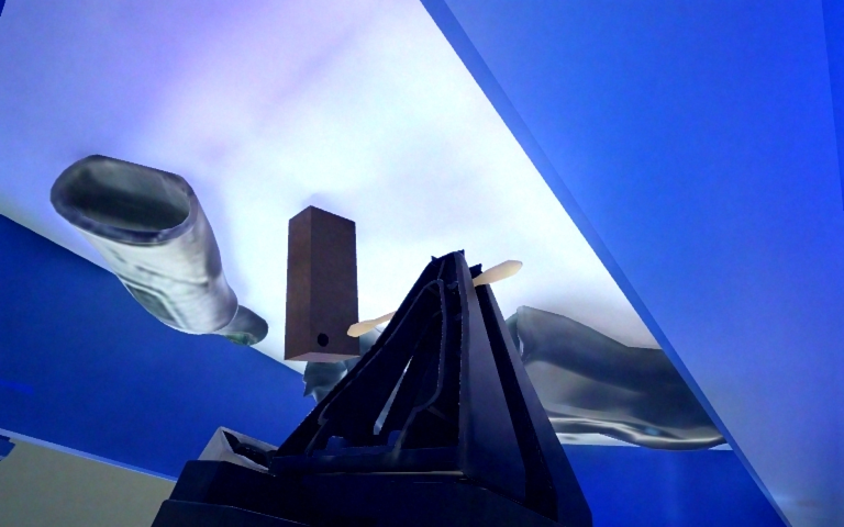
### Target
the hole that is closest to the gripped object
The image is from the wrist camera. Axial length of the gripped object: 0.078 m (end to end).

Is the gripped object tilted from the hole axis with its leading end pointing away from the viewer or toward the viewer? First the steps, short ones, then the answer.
If it were straight, the gripped object would be seen about 41° from end-on
It's seen about 43° from end-on
Its rear end leans 43 - 41 = 2° away from the viewer, so its leading end points toward the viewer
Final answer: toward
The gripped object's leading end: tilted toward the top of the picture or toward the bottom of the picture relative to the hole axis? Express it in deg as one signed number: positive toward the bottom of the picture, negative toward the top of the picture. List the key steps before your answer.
Leading end at (348,333)
50 mm back along its center line: (446,293)
If it were straight, that would be at (445,301)
The difference has a component of 7.5 px toward the top of the picture
At about 3.06 px/mm, that's 7.5 / 3.06 = 2.5 mm
Its rear end leans asin(2.5 / 50) = 3° that way, so its leading end points toward the bottom of the picture
Final answer: 3
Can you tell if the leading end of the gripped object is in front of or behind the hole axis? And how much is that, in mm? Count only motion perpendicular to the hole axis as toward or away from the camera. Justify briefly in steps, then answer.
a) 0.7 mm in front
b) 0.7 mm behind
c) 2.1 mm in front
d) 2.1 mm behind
Leading end at (348,333), hole at (322,339)
Gap along the axis ≈ 14.1 mm
Pushed straight in, it lands at (327,340)
Its miss has a component of 4.2 px away from the viewer
Scale that way ≈ 1.97 px/mm
Offset = 4.2 / 1.97 = 2.1 mm
Final answer: d
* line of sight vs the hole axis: 37°
